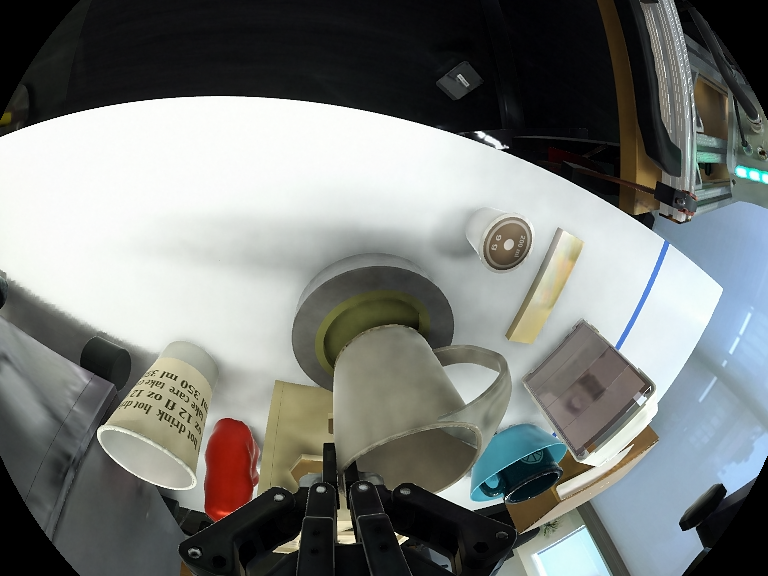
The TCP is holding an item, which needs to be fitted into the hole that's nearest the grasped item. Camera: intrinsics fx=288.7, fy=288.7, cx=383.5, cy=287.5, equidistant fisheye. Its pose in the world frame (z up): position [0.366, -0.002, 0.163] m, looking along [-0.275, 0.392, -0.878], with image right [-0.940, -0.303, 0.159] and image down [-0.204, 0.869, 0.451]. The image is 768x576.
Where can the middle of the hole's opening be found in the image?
(375, 343)
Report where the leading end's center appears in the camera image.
(383, 366)
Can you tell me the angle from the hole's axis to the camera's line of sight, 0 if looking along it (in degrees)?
39
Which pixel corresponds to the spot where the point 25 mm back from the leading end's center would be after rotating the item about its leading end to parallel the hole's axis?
(388, 388)
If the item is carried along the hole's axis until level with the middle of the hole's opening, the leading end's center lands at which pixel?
(381, 359)
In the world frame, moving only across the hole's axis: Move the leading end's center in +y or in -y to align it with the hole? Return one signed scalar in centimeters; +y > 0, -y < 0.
-1.55
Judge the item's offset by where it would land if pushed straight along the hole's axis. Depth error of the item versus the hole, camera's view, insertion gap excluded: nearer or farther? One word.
farther
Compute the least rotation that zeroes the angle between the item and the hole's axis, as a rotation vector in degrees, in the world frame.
[-4, -1, 0]
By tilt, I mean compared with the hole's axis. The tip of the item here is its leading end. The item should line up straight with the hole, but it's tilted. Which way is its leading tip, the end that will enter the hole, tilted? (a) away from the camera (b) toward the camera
a
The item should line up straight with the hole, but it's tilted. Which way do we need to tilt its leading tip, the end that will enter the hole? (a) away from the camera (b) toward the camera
b
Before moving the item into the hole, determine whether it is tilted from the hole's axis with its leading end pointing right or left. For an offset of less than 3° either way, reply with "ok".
ok
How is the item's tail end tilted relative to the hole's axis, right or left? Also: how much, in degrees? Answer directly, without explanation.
1° right
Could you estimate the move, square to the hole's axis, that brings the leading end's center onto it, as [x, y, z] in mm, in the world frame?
[10.2, -15.5, 0.0]
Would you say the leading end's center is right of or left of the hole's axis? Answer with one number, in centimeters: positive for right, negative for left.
0.20
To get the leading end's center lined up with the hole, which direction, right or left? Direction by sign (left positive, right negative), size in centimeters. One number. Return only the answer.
0.20
